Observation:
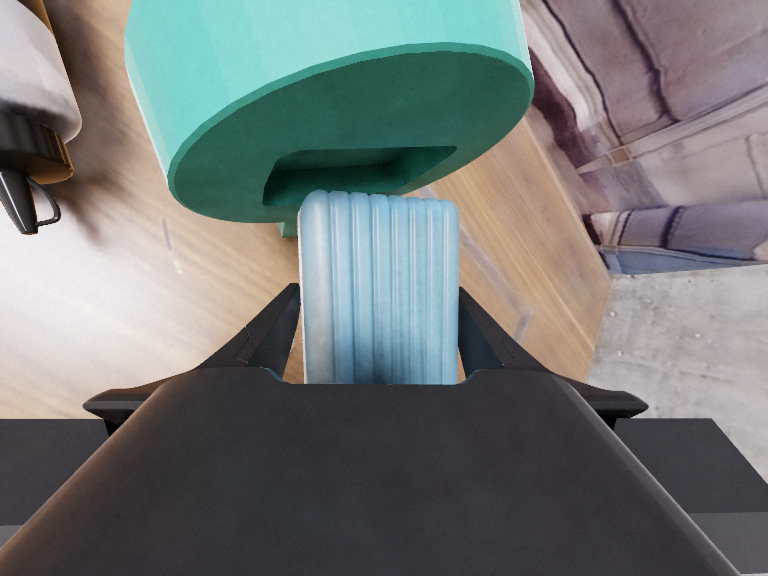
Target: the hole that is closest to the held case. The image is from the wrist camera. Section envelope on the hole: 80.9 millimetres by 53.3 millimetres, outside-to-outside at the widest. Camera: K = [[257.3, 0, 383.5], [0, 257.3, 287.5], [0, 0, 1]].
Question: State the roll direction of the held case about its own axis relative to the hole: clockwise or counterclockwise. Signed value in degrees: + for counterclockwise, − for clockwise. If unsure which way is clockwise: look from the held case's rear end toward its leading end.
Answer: 12.5
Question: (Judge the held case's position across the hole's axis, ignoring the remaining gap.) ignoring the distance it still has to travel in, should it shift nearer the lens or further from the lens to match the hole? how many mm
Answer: nearer the lens, 15 mm
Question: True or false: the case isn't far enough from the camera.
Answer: False
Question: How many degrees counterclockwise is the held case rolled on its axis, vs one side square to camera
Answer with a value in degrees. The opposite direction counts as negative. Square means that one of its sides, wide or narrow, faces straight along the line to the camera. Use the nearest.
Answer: -17.5
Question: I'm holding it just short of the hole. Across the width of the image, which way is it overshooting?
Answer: To the right.
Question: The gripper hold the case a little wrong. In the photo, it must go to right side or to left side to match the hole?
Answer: Left side
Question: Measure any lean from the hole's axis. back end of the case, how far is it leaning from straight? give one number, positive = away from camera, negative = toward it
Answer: -2.2°
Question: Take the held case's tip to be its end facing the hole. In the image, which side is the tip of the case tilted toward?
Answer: Right
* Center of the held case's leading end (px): (375, 201)
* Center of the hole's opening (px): (359, 177)
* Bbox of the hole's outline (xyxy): [257, 145, 467, 208]
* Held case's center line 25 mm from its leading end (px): (376, 251)
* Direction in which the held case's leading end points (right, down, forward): [-0.01, -1.00, -0.09]
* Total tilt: 15.0°
